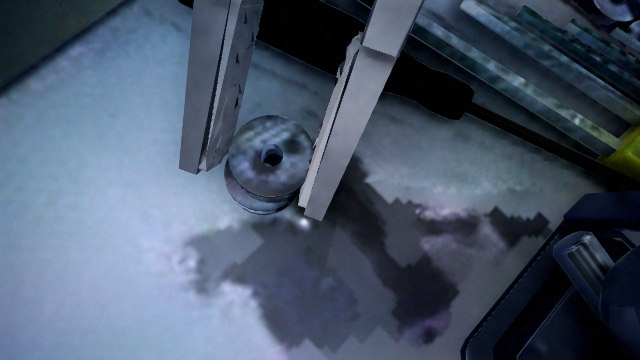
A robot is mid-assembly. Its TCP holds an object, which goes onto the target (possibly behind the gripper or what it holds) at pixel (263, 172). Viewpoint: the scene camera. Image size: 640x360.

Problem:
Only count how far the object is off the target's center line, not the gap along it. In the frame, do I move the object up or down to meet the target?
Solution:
down
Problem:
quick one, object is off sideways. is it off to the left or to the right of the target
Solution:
to the right
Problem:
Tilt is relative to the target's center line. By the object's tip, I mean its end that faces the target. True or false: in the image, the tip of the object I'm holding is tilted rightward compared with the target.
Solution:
True
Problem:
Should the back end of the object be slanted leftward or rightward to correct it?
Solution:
It should be slanted rightward.
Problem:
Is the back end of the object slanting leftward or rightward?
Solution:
It slants leftward.
